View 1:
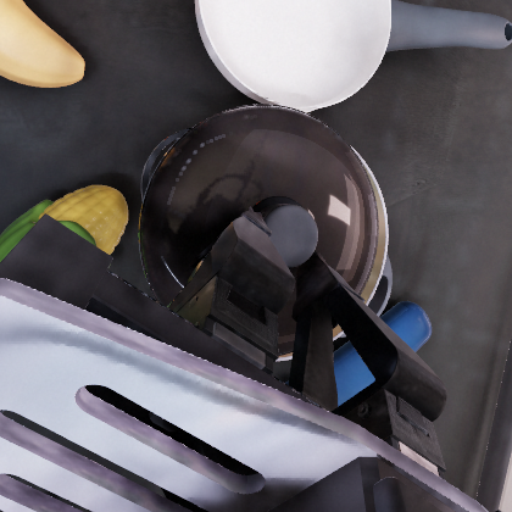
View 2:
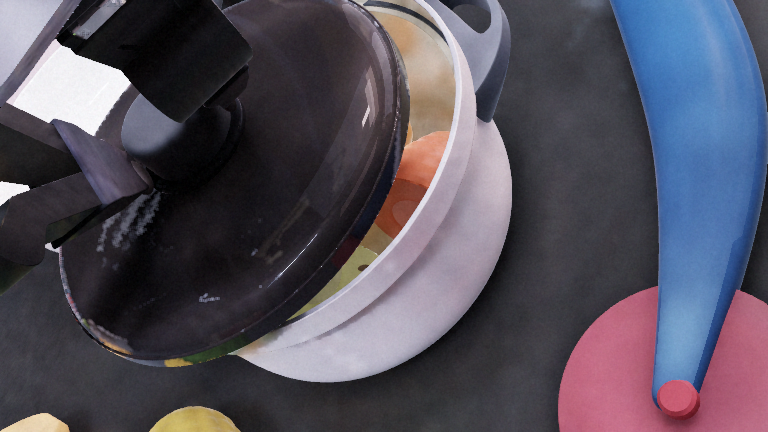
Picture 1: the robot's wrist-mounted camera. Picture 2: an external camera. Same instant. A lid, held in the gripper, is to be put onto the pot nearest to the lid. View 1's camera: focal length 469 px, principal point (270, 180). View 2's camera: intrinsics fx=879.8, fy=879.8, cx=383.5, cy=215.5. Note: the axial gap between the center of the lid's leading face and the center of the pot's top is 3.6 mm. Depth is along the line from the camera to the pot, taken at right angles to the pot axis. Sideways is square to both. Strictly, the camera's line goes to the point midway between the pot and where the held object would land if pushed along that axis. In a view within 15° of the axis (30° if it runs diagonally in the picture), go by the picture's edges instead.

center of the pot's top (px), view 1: (285, 240)
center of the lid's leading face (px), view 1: (265, 229)
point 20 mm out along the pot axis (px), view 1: (302, 246)
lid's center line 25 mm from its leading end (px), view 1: (286, 233)
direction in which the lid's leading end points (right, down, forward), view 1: [-0.35, 0.02, 0.94]
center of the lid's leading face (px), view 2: (230, 170)
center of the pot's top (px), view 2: (270, 144)
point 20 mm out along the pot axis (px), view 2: (226, 104)
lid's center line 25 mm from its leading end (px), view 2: (169, 121)
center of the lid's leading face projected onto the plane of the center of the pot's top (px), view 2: (238, 177)
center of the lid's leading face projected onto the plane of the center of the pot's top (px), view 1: (263, 228)

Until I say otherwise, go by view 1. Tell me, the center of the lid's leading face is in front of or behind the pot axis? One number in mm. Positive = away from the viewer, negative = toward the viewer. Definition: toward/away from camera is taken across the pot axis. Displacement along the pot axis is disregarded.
-13

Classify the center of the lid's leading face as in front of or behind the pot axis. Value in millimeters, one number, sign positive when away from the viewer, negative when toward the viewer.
-13

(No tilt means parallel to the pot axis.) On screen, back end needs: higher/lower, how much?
Lower, 2°

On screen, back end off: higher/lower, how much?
Higher, 2°

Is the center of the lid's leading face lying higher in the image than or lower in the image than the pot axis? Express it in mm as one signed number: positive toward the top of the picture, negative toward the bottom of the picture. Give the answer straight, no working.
2

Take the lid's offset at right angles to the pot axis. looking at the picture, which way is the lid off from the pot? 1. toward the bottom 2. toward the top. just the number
2

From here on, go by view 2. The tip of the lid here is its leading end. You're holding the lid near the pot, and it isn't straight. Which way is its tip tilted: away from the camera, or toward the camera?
toward

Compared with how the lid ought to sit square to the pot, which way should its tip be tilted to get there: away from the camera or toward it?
Away from the camera
